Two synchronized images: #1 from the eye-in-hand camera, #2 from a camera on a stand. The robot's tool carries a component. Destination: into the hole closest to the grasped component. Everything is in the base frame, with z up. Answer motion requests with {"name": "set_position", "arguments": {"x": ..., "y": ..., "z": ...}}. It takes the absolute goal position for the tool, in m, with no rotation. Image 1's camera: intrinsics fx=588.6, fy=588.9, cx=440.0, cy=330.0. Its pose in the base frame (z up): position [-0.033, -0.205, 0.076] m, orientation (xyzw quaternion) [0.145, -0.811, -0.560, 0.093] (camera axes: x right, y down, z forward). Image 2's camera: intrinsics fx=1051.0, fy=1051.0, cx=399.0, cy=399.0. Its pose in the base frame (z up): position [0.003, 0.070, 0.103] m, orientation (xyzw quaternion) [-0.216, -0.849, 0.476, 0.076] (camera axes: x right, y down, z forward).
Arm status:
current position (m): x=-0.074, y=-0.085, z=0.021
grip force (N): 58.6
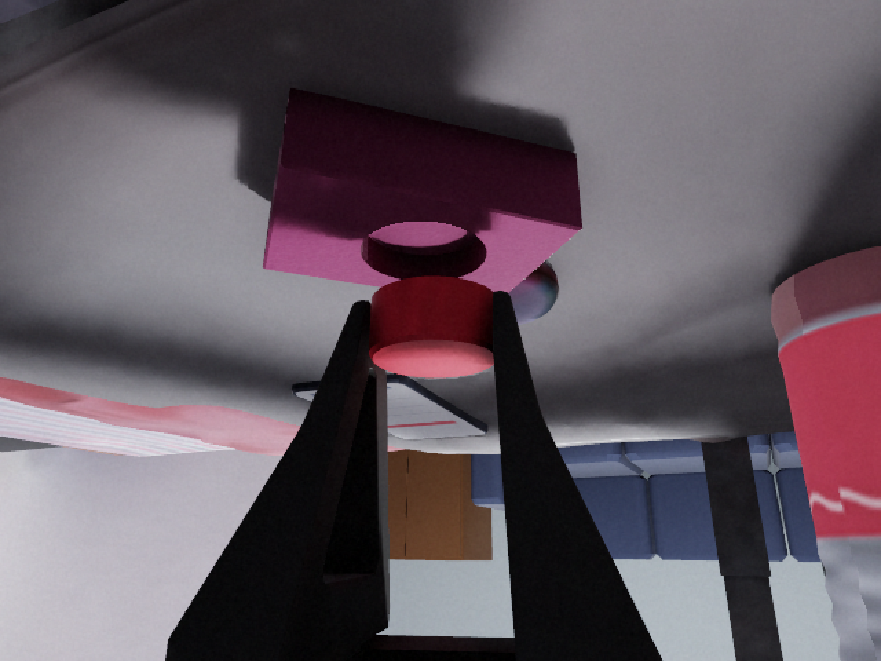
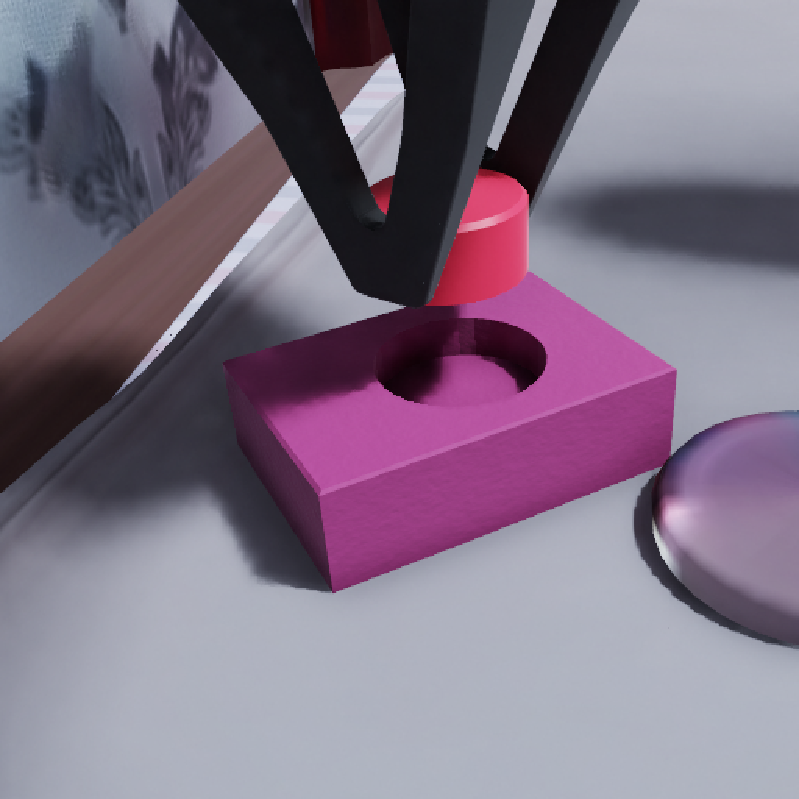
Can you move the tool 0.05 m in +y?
{"name": "set_position", "arguments": {"x": -0.074, "y": -0.035, "z": 0.021}}
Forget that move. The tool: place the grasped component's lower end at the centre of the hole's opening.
{"name": "set_position", "arguments": {"x": -0.073, "y": -0.079, "z": 0.005}}
